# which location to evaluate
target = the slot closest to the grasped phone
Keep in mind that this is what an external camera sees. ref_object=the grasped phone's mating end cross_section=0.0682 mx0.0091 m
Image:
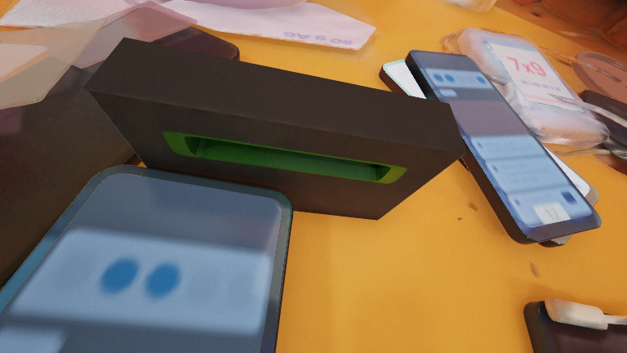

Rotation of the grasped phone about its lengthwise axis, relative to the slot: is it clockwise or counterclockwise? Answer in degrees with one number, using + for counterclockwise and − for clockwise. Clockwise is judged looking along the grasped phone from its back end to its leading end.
-1
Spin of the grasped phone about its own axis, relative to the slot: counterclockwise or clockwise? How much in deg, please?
1° clockwise
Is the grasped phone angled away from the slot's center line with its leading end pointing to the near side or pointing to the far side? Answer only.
far side
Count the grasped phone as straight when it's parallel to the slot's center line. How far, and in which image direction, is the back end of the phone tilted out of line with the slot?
4° to the left
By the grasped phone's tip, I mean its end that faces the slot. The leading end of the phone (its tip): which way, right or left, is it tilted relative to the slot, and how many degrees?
Right, 4°
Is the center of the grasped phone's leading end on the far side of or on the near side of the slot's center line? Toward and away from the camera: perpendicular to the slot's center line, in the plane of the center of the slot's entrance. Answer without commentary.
far side
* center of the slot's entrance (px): x=292, y=161
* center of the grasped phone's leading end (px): x=207, y=183
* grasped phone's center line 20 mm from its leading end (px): x=187, y=231
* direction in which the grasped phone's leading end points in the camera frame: [0.06, -0.79, 0.61]
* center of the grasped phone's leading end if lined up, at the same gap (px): x=291, y=171
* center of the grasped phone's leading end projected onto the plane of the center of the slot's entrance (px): x=210, y=173
